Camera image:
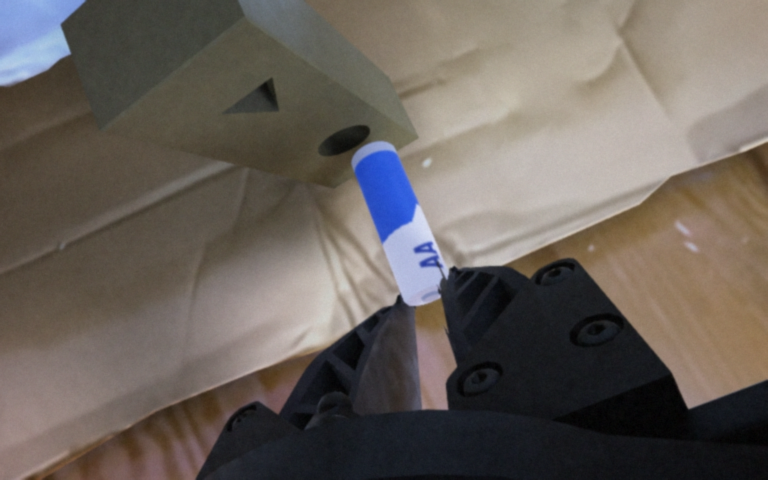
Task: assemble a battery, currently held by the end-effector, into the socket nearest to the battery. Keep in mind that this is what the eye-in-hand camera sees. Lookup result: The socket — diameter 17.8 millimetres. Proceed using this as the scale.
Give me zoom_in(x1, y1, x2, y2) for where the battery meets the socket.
zoom_in(260, 90, 500, 330)
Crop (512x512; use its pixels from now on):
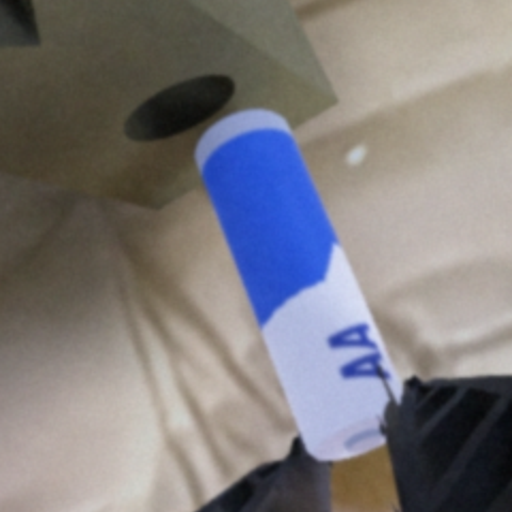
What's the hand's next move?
Tilt the battery's back end 3 degrees right and 15 degrees farther from the camera, pivoting on its leading end. Move the battery 0.006 m left. Then slide it straight in.
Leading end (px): (240, 138)
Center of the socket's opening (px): (179, 109)
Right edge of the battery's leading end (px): (285, 119)
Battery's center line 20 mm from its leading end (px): (285, 250)
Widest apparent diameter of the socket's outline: 121 px
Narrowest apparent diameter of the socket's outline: 46 px
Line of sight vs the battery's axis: 56 degrees
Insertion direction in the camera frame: [-0.41, -0.89, 0.18]
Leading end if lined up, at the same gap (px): (201, 156)
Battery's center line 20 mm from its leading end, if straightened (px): (297, 259)
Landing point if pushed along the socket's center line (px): (217, 91)
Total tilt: 15 degrees
